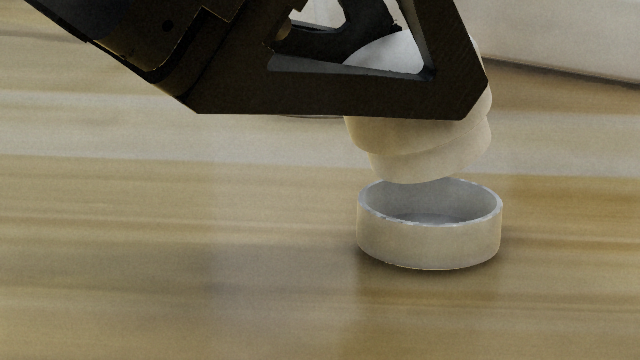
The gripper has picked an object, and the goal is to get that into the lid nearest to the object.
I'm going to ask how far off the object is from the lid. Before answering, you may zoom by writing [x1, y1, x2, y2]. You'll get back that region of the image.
[280, 0, 580, 300]
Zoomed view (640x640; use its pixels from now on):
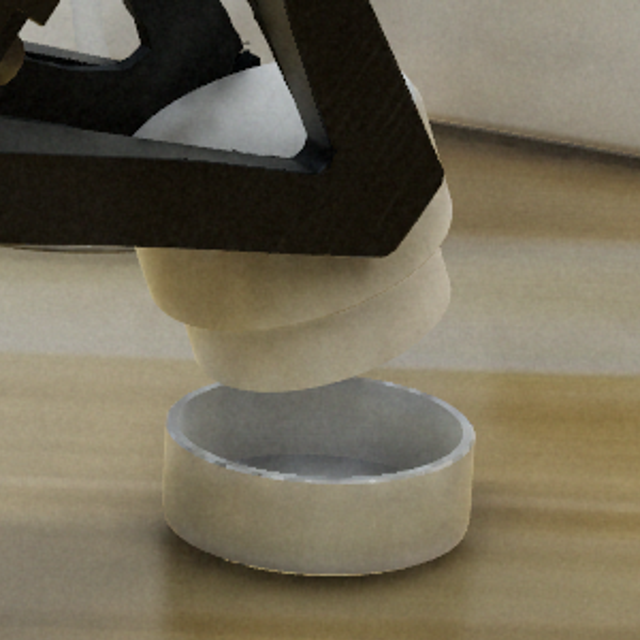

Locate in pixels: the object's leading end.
(322,319)

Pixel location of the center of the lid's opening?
(320,425)

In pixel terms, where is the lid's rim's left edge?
(176,417)

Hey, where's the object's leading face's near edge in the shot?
(325,384)

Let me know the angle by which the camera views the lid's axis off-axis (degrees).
69 degrees

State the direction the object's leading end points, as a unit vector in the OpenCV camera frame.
[0.28, 0.84, 0.47]

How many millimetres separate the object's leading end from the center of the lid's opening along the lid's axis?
10.1 mm

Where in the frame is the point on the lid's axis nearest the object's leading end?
(324,337)

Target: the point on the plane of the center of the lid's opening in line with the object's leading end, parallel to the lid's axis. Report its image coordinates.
(317,406)

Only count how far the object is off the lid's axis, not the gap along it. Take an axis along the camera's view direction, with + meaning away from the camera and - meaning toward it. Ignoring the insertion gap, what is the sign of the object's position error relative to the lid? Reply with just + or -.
+

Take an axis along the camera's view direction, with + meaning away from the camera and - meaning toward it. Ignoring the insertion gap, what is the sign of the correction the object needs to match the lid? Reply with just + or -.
-

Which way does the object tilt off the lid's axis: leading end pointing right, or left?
right

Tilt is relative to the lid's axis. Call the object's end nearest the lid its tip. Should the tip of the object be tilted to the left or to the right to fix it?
The tip should be tilted to the left.

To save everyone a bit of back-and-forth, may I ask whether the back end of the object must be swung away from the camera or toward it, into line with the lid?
Away
